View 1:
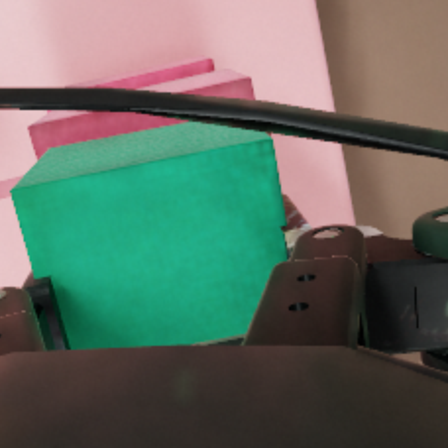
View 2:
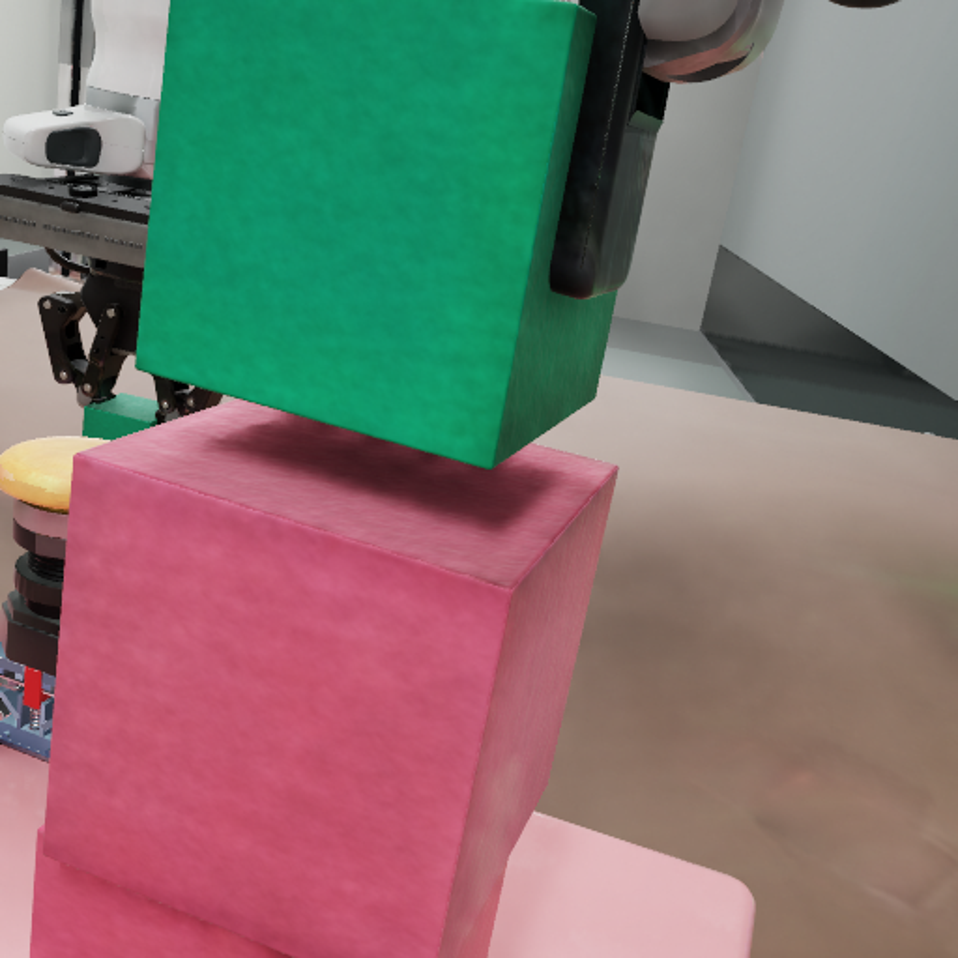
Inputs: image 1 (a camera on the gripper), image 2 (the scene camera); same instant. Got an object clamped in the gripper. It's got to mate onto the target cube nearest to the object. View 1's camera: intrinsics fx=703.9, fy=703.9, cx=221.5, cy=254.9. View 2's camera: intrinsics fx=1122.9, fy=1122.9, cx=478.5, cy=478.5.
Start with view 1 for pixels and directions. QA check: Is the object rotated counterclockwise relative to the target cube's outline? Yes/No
No

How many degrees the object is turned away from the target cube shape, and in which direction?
2° clockwise

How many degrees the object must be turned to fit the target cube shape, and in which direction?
2° counterclockwise
